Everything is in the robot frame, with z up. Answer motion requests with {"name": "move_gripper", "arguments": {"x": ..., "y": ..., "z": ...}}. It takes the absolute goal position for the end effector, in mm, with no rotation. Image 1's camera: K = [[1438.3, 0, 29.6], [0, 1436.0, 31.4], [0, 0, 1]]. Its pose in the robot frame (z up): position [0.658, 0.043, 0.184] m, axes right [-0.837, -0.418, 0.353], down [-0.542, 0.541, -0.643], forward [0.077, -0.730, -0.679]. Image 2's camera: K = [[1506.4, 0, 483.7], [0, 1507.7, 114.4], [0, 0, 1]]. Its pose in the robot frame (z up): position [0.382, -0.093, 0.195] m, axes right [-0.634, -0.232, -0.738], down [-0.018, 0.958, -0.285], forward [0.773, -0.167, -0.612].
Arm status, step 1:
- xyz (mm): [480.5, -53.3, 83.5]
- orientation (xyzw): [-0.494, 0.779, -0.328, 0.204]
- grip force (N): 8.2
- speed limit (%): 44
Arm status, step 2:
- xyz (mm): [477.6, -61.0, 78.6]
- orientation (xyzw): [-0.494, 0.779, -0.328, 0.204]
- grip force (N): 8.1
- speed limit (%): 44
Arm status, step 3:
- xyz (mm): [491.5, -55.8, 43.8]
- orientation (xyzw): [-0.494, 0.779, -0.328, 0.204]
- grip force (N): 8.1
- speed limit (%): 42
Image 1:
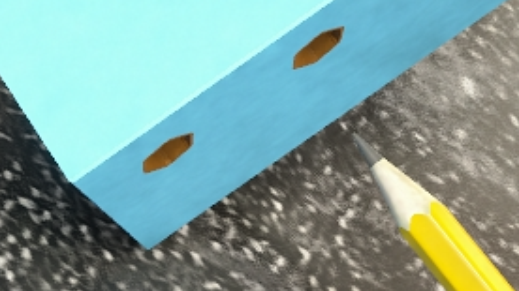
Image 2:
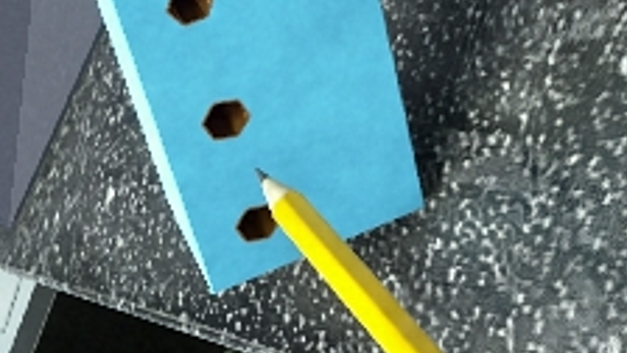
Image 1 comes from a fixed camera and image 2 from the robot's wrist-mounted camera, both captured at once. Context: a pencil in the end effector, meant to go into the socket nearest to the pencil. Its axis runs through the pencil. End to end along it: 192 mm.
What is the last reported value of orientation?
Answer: [-0.494, 0.779, -0.328, 0.204]
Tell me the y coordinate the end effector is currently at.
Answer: -55.8 mm
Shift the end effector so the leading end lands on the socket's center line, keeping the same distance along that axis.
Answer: {"name": "move_gripper", "arguments": {"x": 490.5, "y": -57.5, "z": 47.0}}
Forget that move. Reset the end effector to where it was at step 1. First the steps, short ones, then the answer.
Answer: Now at [491.5, -55.8, 43.8]
Move by [-11.0, 2.5, 39.7]
x: 491.5 - 11.0 = 480.5
y: -55.8 + 2.5 = -53.3
z: 43.8 + 39.7 = 83.5
So: {"name": "move_gripper", "arguments": {"x": 480.5, "y": -53.3, "z": 83.5}}
